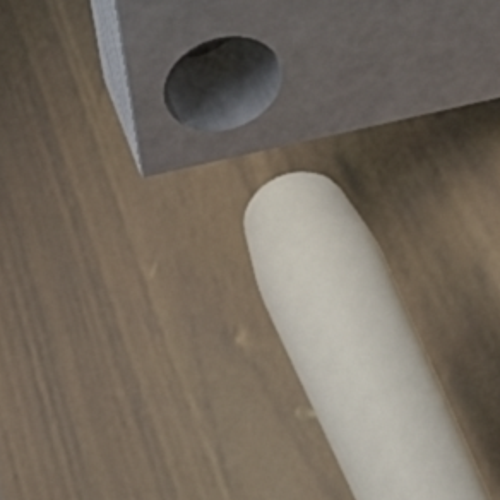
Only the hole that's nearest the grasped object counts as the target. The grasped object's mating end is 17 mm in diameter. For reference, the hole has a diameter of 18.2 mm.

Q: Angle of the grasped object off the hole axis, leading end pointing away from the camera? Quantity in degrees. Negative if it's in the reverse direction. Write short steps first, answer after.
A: If it were straight, the grasped object would be seen about 48° from end-on
It's seen about 47° from end-on
Its rear end leans 48 - 47 = 1° nearer to the camera, so its leading end points further from the camera
Final answer: 1

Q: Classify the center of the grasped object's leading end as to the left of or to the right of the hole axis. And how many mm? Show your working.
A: Leading end at (288, 200), hole at (224, 85)
Gap along the axis ≈ 26.0 mm
Pushed straight in, it lands at (234, 83)
Its miss has a component of 10.1 px to the right
Scale that way ≈ 6.68 px/mm
Offset = 10.1 / 6.68 = 1.5 mm
Final answer: Right, 1.5 mm

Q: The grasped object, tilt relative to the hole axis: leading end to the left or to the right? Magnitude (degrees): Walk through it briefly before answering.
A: Leading end at (288, 200)
30 mm back along its center line: (359, 359)
If it were straight, that would be at (363, 360)
The difference has a component of 3.0 px to the left
At about 7.89 px/mm, that's 3.0 / 7.89 = 0.4 mm
Its rear end leans asin(0.4 / 30) = 1° that way, so its leading end points to the right
Final answer: Right, 1 deg
